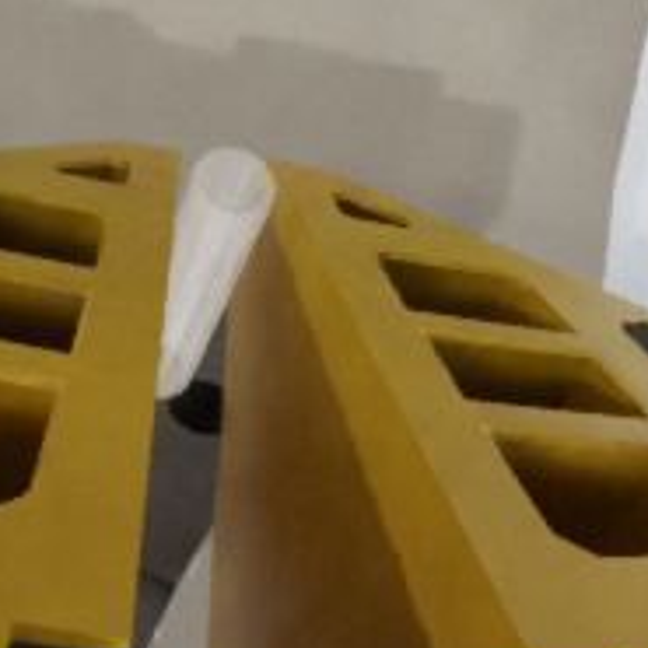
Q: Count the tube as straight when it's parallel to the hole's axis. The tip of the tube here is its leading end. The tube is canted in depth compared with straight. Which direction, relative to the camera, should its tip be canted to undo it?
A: Toward the camera
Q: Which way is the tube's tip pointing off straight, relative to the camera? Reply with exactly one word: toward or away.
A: away
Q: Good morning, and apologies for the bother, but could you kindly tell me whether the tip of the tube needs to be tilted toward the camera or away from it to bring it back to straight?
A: Toward
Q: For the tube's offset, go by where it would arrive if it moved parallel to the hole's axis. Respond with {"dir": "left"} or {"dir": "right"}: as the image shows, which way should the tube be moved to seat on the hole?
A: {"dir": "right"}
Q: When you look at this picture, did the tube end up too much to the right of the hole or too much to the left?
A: left
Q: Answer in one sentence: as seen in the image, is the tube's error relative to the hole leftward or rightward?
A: Its error is leftward.
